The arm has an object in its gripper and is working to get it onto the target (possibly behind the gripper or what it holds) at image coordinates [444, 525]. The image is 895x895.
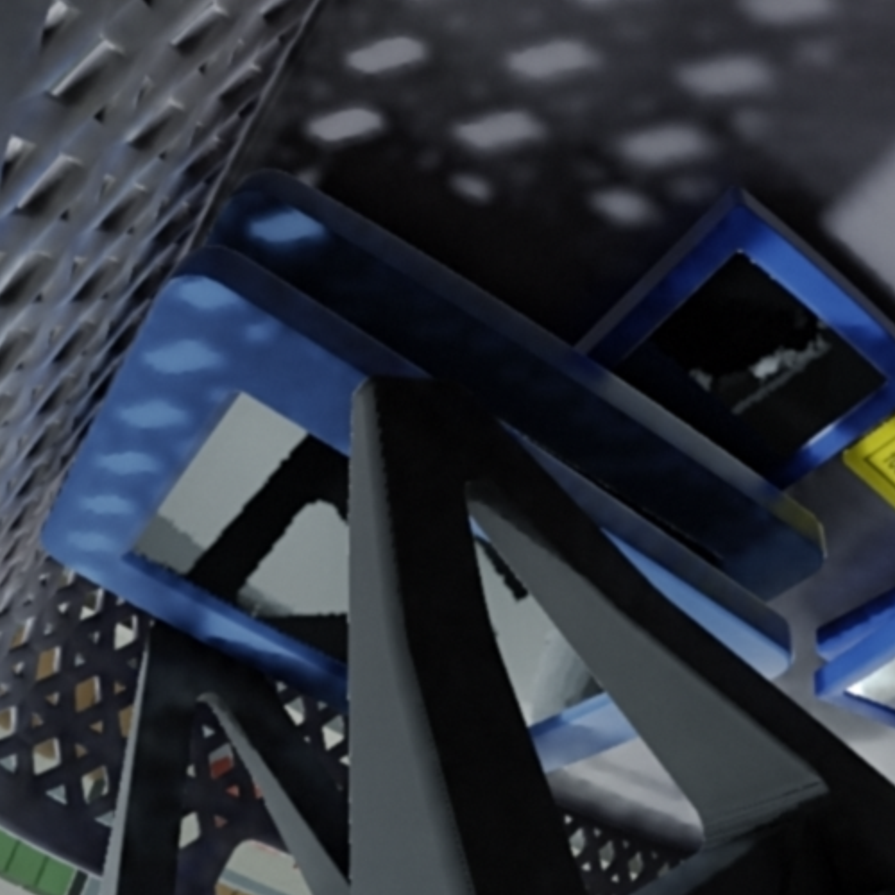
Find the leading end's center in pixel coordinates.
(404, 578)
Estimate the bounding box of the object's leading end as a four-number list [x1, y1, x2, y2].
[48, 222, 805, 760]
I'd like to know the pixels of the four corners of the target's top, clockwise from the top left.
(234, 174), (841, 561), (559, 720), (98, 485)
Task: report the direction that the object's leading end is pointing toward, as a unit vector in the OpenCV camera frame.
[0.21, -0.69, 0.69]
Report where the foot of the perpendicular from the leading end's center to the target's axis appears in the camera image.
(433, 571)
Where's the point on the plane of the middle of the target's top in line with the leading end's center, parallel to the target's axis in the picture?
(416, 533)
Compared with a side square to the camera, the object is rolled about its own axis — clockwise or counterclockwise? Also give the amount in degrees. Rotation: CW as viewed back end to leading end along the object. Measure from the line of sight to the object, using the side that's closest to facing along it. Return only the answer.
26° clockwise
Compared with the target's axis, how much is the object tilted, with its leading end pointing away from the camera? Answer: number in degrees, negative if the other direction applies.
0
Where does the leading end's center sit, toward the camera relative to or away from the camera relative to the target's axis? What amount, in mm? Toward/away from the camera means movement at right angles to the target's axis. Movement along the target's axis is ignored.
3.8 mm away
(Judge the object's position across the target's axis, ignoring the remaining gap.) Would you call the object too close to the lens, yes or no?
No
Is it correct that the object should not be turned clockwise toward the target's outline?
Yes
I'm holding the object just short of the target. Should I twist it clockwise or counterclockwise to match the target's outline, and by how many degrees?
Counterclockwise, 4 degrees.
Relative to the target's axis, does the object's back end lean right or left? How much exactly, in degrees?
1° right
